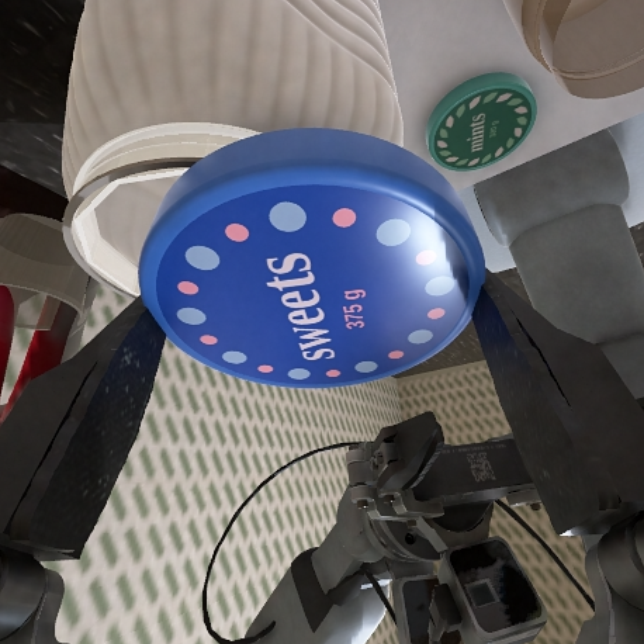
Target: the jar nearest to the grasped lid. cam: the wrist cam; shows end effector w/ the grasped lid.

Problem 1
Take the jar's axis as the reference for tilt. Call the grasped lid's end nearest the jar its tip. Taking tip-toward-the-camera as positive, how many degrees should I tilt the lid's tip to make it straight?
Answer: 12.9 degrees
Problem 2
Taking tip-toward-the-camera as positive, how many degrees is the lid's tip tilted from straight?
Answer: -12.9 degrees
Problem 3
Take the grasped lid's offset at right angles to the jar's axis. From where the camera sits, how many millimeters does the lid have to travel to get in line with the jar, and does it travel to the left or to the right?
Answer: 26.5 mm, to the left
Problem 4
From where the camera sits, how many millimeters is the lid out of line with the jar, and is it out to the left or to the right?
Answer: 26.5 mm, to the right
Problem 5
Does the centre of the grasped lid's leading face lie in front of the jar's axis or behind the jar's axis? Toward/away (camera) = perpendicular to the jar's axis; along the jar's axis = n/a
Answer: in front
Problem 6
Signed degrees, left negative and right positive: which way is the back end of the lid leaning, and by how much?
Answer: -3.4°
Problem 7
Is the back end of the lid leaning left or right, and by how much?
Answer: Left, 3.4°
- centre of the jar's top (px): (226, 266)
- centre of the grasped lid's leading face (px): (315, 279)
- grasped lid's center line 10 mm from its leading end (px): (316, 306)
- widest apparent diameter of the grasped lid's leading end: 322 px
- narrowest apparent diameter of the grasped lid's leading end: 230 px
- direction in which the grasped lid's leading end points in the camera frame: [-0.04, -0.74, 0.67]
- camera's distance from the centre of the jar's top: 11.9 cm
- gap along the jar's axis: 10.1 mm
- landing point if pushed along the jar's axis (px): (314, 250)
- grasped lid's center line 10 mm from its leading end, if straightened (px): (317, 311)
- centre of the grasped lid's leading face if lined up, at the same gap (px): (223, 295)
